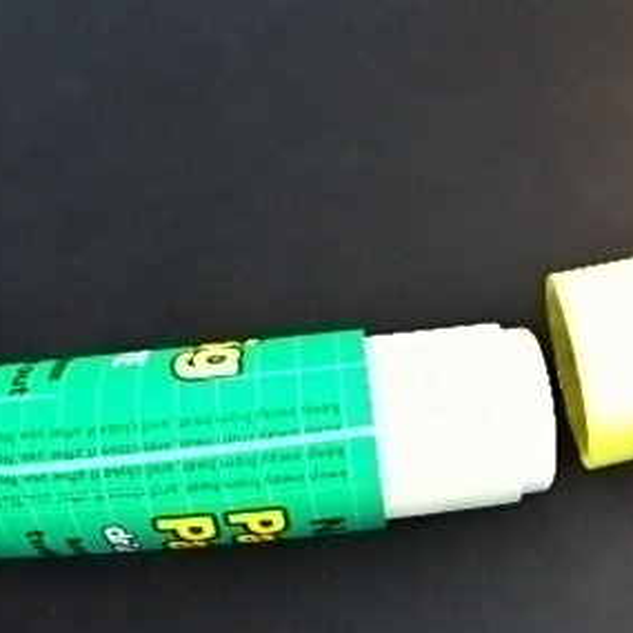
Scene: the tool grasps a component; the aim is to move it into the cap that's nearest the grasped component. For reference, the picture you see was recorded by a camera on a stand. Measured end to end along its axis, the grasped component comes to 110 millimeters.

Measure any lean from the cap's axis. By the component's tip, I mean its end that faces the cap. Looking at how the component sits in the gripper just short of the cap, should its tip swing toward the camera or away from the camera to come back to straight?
Its tip should swing 7° toward the camera.
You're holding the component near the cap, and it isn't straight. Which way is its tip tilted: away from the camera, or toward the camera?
away
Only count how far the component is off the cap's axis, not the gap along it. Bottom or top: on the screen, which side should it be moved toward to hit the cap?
top
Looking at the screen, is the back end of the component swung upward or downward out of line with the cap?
upward
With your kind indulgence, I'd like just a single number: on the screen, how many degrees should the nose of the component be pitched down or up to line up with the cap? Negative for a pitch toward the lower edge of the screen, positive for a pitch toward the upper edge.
+4°
